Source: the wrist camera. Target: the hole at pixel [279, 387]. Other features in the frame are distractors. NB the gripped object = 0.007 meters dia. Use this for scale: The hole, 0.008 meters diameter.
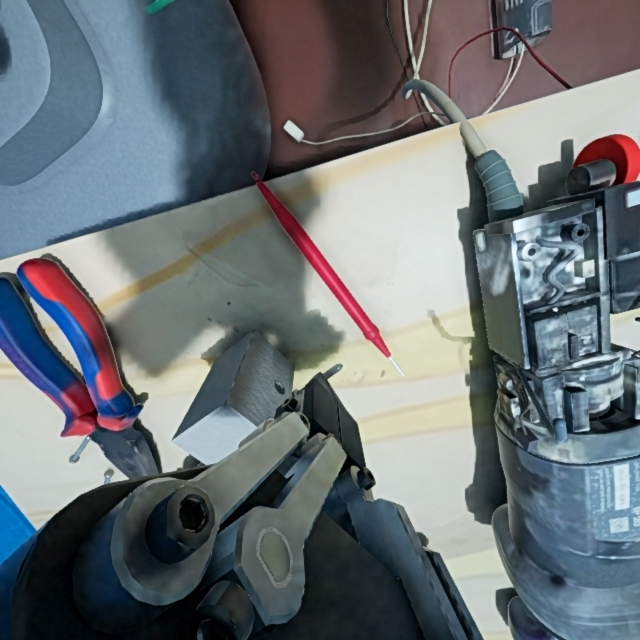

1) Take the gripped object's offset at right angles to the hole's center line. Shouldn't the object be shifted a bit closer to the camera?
No

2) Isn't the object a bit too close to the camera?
Yes

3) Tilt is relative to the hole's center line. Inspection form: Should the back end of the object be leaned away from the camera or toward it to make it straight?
The back end should be leaned 4° away from the camera.

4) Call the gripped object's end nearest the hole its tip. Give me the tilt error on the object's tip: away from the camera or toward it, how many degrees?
Away from the camera, 4°

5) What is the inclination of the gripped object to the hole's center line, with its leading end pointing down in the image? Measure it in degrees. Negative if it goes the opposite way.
+2

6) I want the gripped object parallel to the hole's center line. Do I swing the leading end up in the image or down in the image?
Up
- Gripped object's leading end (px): (295, 397)
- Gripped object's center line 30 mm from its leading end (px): (338, 366)
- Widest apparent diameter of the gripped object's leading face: 13 px
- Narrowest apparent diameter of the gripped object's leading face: 7 px
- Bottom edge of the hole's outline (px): (283, 394)
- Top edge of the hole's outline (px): (276, 381)
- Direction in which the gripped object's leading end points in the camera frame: [-0.74, 0.59, 0.33]

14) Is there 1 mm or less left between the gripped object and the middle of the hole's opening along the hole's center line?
No
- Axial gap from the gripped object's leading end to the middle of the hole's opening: 8.4 mm
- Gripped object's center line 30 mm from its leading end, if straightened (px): (341, 367)
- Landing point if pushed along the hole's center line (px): (283, 405)
